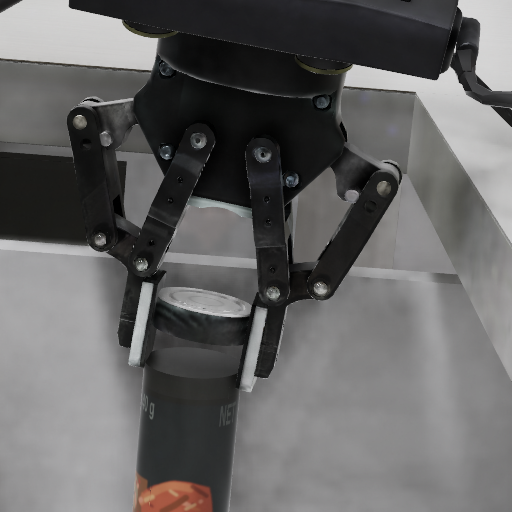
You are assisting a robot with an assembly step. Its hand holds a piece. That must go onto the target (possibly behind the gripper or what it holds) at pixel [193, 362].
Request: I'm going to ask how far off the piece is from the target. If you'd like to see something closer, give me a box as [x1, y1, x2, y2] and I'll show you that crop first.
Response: [90, 230, 280, 420]
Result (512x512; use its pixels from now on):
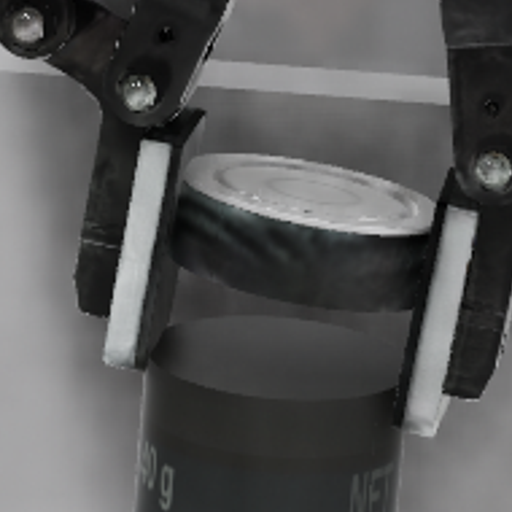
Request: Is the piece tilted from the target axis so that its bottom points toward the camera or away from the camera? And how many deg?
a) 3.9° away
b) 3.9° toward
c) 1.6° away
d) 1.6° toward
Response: b
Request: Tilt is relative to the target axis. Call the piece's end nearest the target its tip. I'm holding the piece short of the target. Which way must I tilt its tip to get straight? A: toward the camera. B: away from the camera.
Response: B
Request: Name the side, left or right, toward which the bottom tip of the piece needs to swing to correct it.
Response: right
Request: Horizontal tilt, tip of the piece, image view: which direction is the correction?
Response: Right
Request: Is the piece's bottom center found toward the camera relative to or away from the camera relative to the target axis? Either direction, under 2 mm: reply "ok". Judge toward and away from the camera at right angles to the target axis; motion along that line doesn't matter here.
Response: ok
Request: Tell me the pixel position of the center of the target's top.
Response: (278, 357)
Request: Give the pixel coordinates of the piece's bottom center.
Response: (297, 272)
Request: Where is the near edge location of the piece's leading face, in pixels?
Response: (296, 304)
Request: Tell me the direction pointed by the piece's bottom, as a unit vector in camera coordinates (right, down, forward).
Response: [-0.19, 0.96, 0.19]
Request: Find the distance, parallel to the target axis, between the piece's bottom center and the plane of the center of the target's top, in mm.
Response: 13.3 mm
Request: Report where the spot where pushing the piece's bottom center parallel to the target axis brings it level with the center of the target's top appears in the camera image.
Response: (290, 357)
